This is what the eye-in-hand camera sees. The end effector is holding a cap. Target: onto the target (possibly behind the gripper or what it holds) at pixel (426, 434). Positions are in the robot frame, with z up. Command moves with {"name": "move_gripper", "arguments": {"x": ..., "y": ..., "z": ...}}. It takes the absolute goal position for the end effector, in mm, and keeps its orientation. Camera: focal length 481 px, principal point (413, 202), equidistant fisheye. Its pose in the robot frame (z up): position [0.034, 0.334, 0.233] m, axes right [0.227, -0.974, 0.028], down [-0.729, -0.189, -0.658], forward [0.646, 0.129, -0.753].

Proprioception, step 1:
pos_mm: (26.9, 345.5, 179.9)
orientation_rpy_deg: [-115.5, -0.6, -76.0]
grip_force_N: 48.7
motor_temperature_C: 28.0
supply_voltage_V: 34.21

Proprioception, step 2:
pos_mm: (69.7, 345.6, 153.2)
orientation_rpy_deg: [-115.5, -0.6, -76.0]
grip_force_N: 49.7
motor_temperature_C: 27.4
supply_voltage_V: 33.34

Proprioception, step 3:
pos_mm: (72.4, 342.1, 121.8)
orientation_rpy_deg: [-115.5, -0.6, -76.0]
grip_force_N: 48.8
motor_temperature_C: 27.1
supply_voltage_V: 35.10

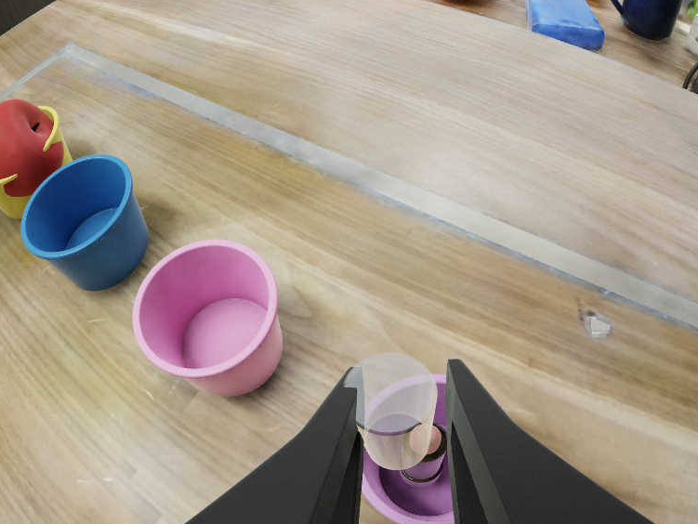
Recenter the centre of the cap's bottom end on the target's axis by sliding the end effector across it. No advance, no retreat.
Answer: {"name": "move_gripper", "arguments": {"x": 77.1, "y": 333.8, "z": 121.8}}

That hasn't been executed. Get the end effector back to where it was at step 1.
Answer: {"name": "move_gripper", "arguments": {"x": 26.9, "y": 345.5, "z": 179.9}}

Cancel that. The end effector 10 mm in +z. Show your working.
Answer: Now at (72.4, 342.1, 121.8)
Move by (0.0, 0.0, 10.0)
x: 72.4 + 0.0 = 72.4
y: 342.1 + 0.0 = 342.1
z: 121.8 + 10.0 = 131.8
=> {"name": "move_gripper", "arguments": {"x": 72.4, "y": 342.1, "z": 131.8}}
